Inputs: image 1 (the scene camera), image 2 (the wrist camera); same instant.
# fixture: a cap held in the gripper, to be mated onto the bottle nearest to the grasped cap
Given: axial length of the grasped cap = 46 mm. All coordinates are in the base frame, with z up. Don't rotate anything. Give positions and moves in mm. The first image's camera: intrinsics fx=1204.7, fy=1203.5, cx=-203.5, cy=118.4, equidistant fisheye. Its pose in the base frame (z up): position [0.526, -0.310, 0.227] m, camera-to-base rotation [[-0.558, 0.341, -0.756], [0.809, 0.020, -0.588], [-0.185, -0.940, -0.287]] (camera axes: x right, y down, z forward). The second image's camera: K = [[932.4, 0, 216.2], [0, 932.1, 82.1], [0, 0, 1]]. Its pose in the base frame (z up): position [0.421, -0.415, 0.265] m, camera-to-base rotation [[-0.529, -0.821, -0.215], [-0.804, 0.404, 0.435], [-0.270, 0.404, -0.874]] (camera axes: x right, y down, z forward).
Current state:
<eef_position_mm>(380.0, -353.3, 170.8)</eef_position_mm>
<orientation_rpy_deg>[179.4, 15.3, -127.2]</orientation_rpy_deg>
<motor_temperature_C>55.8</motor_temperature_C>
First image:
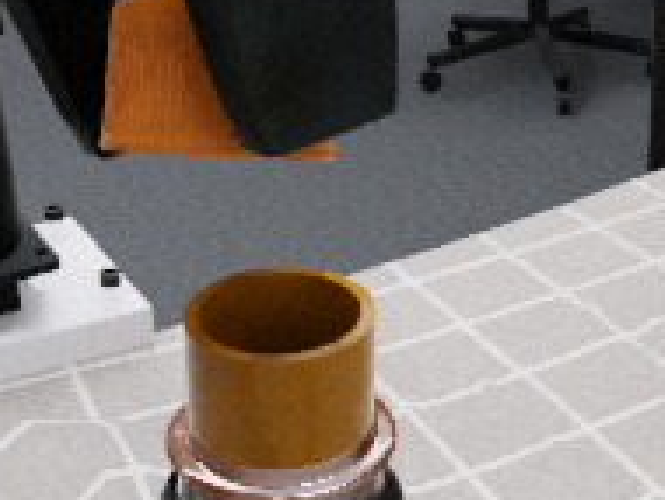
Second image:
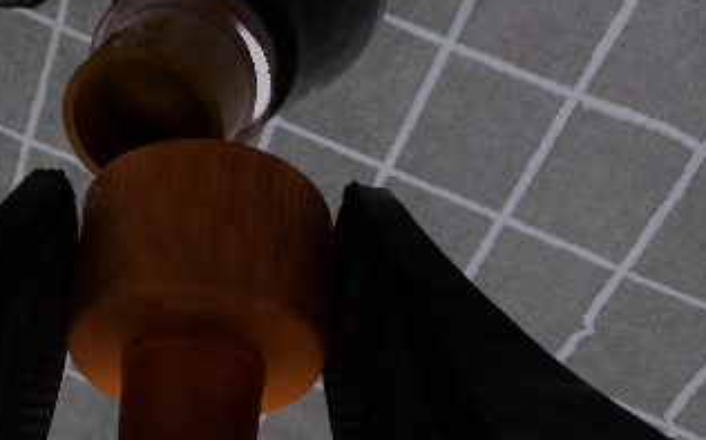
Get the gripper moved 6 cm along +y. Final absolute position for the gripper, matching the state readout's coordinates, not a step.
(380.0, -293.3, 170.8)

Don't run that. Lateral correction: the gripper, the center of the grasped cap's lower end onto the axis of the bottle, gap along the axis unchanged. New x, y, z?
(391.0, -342.8, 170.8)
